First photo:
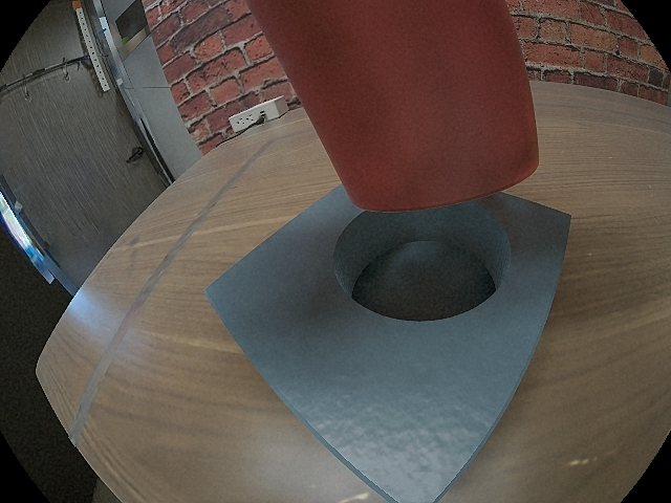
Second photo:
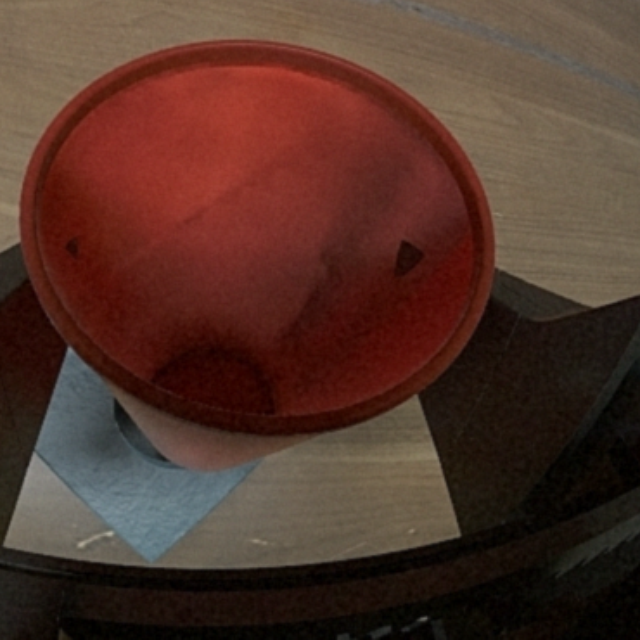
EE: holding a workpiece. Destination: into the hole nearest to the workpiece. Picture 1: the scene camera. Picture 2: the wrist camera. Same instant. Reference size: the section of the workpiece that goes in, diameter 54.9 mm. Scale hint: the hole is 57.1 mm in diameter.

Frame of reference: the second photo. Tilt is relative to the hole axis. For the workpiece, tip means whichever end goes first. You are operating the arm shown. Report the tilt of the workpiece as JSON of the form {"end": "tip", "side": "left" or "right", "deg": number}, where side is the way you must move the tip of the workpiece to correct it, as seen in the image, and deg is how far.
{"end": "tip", "side": "left", "deg": 6}
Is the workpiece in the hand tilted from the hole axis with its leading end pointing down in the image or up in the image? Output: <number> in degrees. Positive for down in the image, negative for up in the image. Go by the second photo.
16
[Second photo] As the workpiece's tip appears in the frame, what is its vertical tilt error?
Tip tilted down
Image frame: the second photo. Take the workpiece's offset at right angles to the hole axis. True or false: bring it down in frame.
False
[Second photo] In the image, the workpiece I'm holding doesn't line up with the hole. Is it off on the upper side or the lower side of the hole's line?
lower
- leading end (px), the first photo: [442, 171]
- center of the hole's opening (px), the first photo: [421, 241]
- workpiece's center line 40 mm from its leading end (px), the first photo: [390, 26]
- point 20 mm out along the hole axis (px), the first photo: [415, 186]
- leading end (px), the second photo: [208, 409]
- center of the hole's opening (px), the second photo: [181, 406]
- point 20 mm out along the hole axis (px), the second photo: [188, 407]
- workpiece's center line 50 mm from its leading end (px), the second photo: [220, 369]
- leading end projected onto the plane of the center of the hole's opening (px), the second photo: [198, 407]
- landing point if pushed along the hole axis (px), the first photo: [444, 238]
